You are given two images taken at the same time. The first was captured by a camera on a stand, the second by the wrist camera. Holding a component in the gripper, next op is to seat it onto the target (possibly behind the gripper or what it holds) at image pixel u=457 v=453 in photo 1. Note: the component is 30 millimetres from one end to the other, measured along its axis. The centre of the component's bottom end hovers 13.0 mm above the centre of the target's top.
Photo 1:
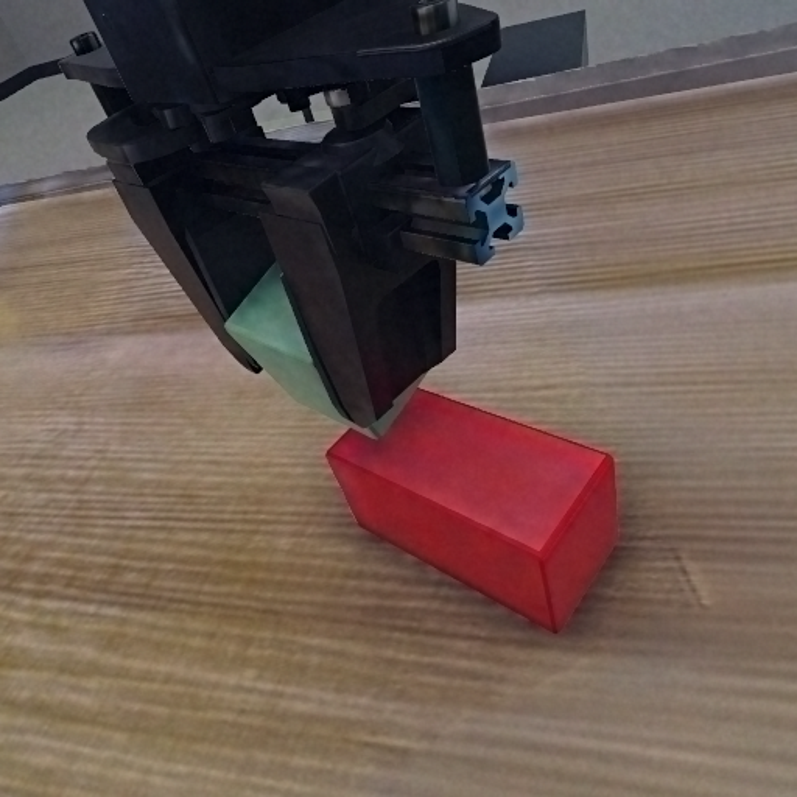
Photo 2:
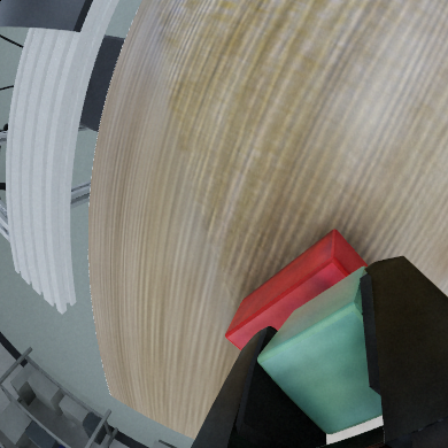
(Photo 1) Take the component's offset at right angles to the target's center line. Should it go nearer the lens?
Yes
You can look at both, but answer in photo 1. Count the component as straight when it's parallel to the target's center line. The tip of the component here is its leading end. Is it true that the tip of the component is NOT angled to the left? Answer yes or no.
yes
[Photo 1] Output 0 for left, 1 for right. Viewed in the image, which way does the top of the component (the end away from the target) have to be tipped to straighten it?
1
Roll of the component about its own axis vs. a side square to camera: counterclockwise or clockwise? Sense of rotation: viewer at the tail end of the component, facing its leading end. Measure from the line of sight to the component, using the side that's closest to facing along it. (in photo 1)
Counterclockwise
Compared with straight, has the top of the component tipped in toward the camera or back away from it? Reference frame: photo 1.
It has tipped 9 degrees in toward the camera.
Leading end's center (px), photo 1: (372, 372)
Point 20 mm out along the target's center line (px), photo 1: (438, 387)
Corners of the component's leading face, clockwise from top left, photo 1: (364, 312), (452, 339), (381, 443), (296, 403)
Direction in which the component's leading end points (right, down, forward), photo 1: [0.41, 0.54, 0.74]
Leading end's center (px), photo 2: (354, 324)
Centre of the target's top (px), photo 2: (297, 327)
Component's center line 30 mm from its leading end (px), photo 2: (339, 381)
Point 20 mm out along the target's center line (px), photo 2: (290, 365)
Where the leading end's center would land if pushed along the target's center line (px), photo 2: (352, 301)
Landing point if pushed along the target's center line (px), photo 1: (386, 412)
